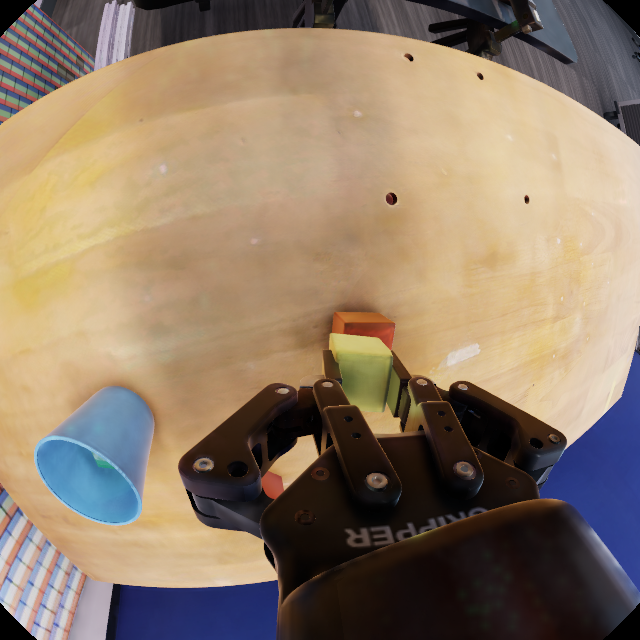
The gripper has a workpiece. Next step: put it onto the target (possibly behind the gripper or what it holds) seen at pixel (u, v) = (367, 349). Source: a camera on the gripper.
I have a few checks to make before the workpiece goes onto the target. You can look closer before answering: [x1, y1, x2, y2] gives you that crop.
[240, 260, 420, 440]
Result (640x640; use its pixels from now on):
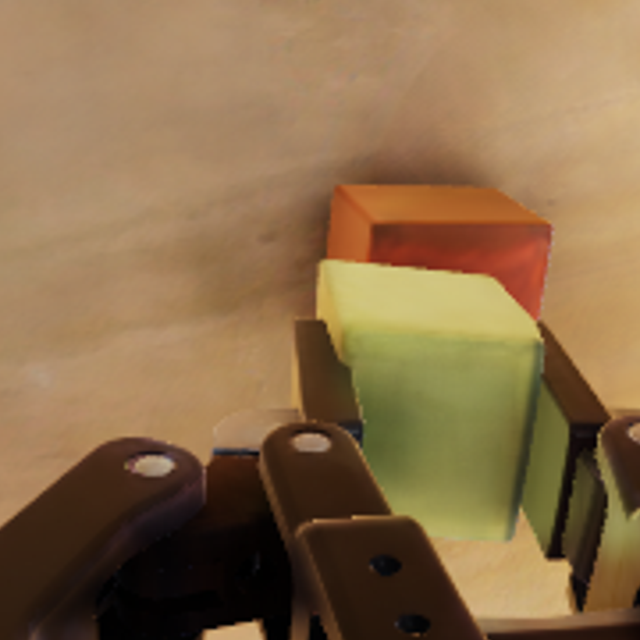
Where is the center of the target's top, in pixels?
(454, 318)
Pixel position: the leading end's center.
(400, 357)
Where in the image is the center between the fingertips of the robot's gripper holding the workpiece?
(413, 372)
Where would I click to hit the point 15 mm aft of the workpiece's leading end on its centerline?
(406, 397)
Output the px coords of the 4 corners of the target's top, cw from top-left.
(369, 221), (556, 223), (528, 402), (350, 412)
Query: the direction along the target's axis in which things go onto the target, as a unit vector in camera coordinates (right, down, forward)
[-0.22, -0.27, 0.94]
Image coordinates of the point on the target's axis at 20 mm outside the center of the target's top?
(497, 360)
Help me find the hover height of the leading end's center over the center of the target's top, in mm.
16 mm
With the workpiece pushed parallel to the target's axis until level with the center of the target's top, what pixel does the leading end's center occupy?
(371, 322)
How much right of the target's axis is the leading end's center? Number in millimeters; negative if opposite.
-16
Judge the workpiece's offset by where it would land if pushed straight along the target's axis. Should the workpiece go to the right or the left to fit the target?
It should go to the right.
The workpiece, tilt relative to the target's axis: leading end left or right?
right
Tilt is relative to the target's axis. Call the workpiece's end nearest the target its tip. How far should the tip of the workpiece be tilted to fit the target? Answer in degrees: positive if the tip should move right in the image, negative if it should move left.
-15°
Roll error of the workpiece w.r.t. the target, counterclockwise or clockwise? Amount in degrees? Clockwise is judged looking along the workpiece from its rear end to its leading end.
counterclockwise, 2°
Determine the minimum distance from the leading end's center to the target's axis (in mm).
16 mm
